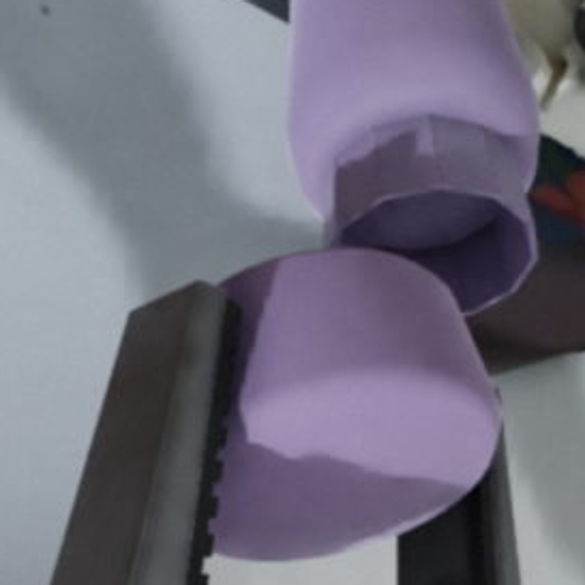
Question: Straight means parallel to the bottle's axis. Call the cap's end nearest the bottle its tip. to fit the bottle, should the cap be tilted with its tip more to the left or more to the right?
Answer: right

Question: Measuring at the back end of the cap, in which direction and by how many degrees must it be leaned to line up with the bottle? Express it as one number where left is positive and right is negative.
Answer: +11.1°

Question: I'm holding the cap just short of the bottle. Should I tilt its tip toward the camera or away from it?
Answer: Toward the camera.

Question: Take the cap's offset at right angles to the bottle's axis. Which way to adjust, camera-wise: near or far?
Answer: Far.

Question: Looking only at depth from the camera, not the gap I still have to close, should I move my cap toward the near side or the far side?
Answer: Toward the far side.

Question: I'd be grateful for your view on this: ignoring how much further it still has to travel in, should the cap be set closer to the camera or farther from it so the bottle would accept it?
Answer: farther

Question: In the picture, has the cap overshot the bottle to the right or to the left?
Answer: It has overshot to the left.

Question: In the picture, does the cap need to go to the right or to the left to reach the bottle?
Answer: It needs to go to the right.
